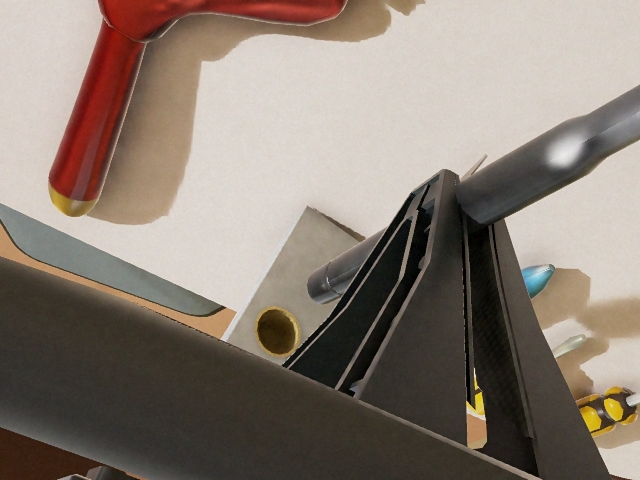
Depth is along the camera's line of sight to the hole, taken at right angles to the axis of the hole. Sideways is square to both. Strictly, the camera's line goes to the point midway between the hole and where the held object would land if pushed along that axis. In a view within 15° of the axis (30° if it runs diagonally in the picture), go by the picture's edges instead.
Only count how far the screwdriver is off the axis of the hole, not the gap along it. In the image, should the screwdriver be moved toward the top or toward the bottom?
Bottom

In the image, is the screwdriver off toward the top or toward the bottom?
Top

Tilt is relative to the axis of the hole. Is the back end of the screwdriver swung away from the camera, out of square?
No

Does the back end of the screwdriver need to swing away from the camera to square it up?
Yes

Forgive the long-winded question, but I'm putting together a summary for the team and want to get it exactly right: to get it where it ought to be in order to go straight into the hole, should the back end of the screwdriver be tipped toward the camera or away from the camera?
Away

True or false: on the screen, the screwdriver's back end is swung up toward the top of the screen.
False

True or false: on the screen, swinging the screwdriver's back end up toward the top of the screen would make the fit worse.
False

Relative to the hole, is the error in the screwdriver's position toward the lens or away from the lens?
Away from the lens

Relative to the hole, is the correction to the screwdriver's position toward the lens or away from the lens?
Toward the lens

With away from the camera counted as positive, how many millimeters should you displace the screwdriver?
-3 mm
